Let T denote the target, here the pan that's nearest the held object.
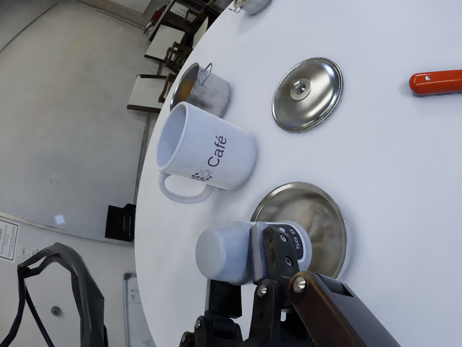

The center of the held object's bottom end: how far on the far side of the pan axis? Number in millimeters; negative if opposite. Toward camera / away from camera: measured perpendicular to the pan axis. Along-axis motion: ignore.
-5
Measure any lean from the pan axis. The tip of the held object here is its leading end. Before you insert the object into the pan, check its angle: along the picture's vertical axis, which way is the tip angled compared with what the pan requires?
Up
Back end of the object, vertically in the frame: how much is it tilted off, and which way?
2°, down
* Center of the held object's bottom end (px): (286,251)
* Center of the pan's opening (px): (288,243)
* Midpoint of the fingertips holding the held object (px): (244,248)
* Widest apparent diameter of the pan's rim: 120 px
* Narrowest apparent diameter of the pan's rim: 98 px
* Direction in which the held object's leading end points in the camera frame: [0.77, 0.22, 0.60]
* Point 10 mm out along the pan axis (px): (280,242)
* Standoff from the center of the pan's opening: 8 mm
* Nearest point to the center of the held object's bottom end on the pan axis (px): (282,242)
